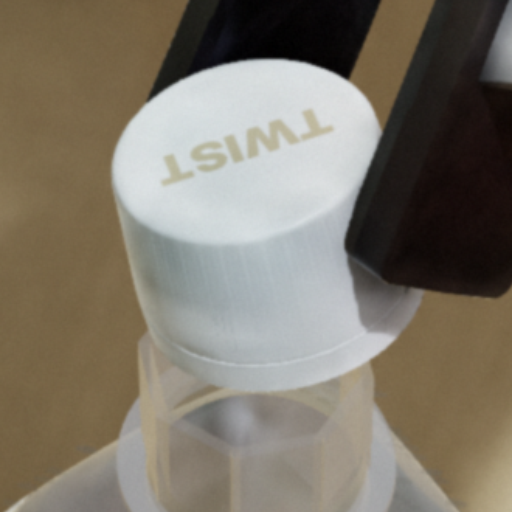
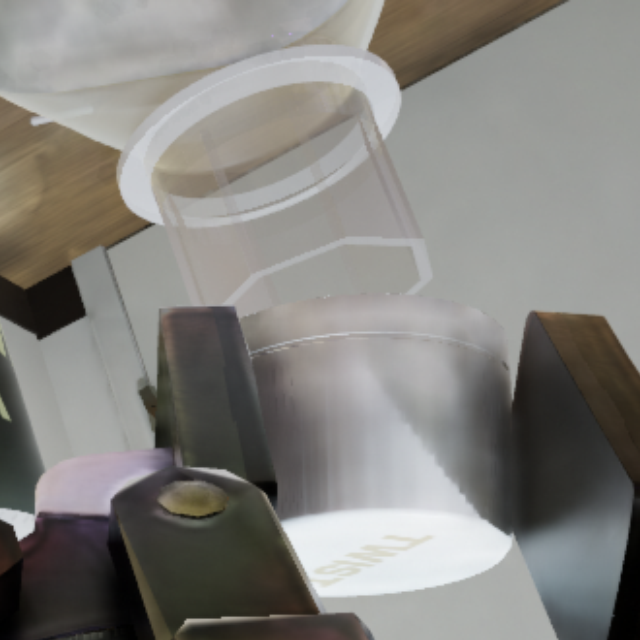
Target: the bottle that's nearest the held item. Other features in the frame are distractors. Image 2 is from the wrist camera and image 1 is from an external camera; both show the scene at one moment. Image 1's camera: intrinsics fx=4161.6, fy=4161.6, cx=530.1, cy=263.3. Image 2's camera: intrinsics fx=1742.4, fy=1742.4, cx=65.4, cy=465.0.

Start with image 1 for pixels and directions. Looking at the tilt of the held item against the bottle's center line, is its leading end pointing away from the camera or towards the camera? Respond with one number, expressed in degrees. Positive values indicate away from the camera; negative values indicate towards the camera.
-9.8
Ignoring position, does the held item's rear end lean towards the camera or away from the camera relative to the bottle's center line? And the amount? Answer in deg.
Away, 9.8°
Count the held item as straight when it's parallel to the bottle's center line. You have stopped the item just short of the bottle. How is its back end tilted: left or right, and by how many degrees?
Left, 11.9°
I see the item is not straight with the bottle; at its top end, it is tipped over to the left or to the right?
It is tipped to the left.
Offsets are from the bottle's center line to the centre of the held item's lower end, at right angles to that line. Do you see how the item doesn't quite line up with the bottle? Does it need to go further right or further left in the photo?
It needs to go further left.
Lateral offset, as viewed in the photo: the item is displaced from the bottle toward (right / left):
Right
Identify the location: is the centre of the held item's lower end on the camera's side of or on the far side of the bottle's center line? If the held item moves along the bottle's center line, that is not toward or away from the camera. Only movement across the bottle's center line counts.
Far side
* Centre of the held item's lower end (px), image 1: [285, 287]
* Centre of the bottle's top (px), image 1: [256, 361]
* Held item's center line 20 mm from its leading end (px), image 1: [249, 156]
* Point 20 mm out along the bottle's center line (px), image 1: [257, 255]
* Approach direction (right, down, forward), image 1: [-0.06, 0.59, 0.81]
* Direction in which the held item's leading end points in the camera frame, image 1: [0.16, 0.71, 0.69]
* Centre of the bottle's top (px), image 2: [319, 301]
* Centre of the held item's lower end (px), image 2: [347, 358]
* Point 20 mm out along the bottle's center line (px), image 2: [381, 467]
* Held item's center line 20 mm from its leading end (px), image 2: [360, 543]
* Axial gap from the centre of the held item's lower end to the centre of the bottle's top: 9 mm
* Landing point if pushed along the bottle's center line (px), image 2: [318, 282]
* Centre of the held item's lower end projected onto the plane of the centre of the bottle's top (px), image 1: [285, 335]
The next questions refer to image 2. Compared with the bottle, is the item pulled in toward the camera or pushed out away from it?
Pulled in
